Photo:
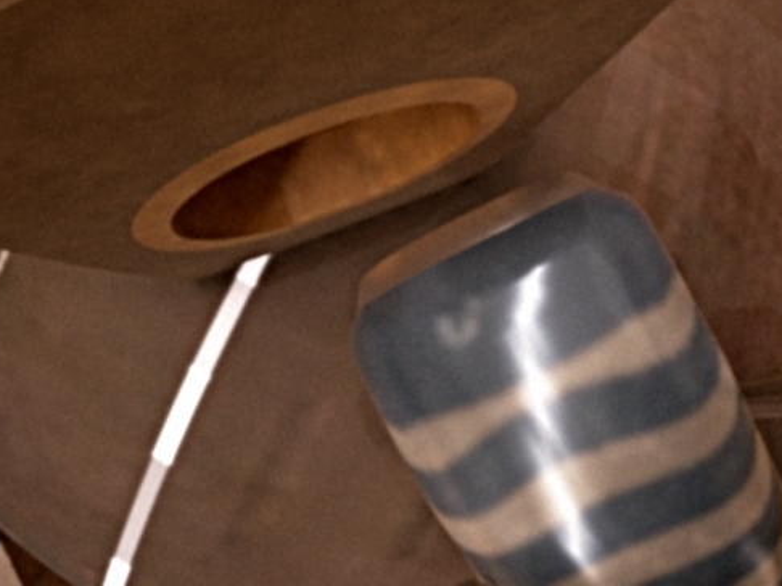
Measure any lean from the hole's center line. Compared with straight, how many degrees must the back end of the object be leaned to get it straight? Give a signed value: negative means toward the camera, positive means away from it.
+8°
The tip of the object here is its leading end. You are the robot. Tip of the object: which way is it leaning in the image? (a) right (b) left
b
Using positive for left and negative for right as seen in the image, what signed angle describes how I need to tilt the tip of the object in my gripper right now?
-2°
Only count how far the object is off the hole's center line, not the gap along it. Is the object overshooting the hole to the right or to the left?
right
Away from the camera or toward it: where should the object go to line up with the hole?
Toward it
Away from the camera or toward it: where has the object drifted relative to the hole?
Away from it
